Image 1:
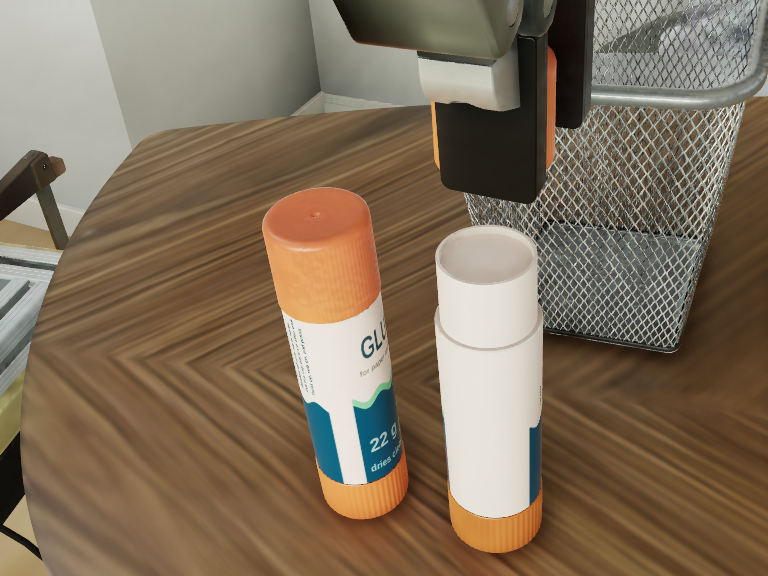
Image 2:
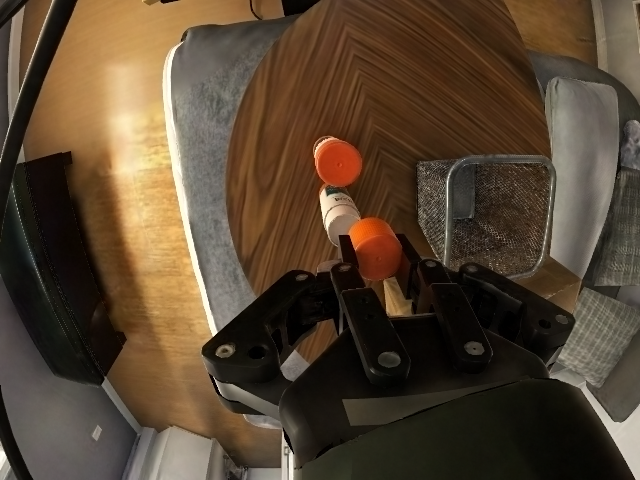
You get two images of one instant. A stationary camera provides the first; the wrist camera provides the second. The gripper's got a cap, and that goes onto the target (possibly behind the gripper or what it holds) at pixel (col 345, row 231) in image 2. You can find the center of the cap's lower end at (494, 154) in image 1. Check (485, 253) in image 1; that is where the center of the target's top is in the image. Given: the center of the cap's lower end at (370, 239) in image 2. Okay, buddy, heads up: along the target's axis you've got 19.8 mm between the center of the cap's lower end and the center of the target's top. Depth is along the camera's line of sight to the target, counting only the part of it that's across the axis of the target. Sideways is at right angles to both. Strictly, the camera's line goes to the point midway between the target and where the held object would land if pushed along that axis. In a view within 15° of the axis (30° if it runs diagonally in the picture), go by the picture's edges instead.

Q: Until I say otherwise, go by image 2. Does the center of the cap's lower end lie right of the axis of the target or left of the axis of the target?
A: Right

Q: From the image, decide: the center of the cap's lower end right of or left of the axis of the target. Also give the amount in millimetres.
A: Right, 11.8 mm
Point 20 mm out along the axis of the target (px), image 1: (482, 180)
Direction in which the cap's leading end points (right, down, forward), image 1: [0.09, 0.77, 0.63]
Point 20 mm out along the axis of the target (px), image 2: (350, 243)
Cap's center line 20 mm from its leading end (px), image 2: (376, 254)
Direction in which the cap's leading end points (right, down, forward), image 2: [-0.02, -0.41, 0.91]
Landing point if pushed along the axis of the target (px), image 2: (364, 227)
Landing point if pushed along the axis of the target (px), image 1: (496, 224)

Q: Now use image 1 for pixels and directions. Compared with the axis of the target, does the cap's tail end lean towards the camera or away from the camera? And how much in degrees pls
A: Towards, 1.5°
